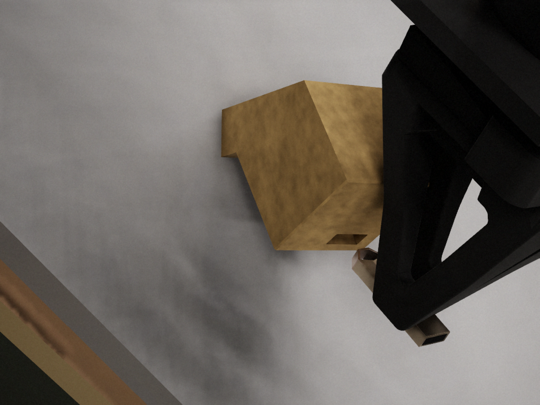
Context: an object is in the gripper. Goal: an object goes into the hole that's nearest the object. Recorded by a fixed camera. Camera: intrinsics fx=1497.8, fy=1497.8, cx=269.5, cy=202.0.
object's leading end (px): (359, 253)
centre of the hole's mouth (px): (347, 239)
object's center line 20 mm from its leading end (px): (399, 298)
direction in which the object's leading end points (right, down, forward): [-0.56, -0.67, 0.48]
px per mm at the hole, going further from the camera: 1.3
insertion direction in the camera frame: [-0.33, -0.84, 0.43]
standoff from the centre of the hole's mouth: 5 mm
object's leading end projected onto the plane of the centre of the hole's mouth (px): (353, 238)
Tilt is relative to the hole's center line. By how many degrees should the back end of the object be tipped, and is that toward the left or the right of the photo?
16.1°, toward the left.
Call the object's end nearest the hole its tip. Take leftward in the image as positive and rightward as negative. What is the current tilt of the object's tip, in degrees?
16.1°
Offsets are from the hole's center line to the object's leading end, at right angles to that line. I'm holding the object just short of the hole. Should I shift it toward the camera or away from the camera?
I should shift it toward the camera.
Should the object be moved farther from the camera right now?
No
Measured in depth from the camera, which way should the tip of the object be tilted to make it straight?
Toward the camera
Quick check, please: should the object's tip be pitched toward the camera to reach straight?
Yes
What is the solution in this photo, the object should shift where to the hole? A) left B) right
A
